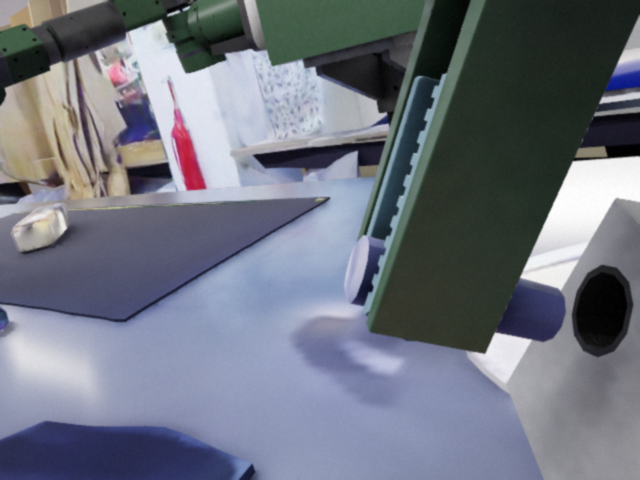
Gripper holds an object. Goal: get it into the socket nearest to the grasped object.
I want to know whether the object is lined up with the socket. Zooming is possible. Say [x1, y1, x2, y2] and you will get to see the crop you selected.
[450, 230, 640, 420]
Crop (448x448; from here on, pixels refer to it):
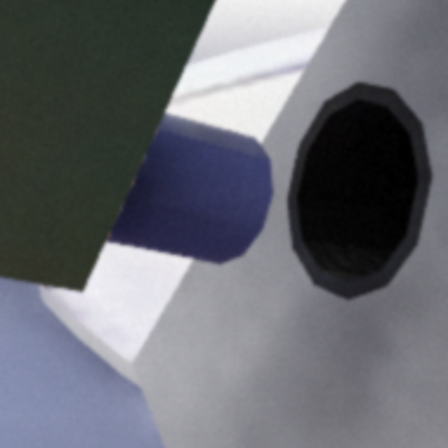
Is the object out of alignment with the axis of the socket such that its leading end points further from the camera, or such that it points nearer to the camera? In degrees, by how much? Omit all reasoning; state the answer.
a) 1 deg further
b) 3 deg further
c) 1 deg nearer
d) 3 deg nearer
b
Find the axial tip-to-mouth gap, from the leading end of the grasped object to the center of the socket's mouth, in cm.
1.43 cm
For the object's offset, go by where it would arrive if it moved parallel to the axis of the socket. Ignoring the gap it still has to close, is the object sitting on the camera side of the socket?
Yes
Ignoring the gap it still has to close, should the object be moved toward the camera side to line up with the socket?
No
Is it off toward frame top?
No
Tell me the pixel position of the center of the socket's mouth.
(352, 190)
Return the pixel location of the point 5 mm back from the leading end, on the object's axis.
(190, 189)
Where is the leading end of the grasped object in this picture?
(237, 199)
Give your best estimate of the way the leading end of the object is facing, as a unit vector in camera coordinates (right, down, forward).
[0.96, 0.22, 0.16]
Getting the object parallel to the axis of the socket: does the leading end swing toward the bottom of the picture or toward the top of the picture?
Up
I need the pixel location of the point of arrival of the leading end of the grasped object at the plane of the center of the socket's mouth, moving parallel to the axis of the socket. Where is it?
(377, 219)
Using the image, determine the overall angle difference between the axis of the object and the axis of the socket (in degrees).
5 deg
